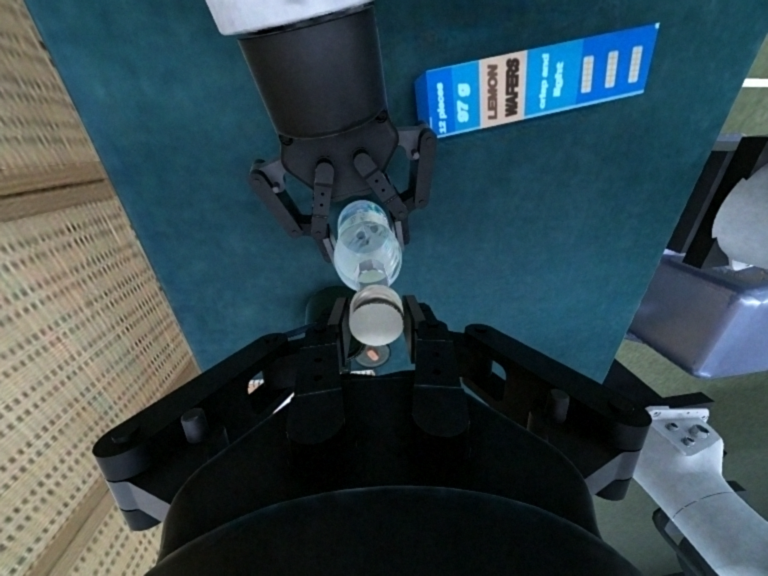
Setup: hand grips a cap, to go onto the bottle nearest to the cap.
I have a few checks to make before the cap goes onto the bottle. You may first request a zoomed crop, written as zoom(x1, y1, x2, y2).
zoom(340, 250, 440, 350)
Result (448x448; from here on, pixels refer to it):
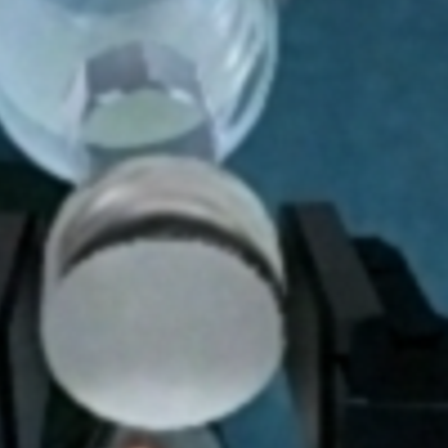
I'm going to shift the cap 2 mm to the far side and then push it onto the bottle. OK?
Not yet. Tilt the cap's rear end 3° right, pivoting on its leading end. Then make that move, and push it straight on.
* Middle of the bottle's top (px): (144,153)
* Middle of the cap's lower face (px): (161,251)
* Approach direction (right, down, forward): [-0.11, -0.47, 0.88]
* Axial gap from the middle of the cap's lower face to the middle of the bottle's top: 32 mm
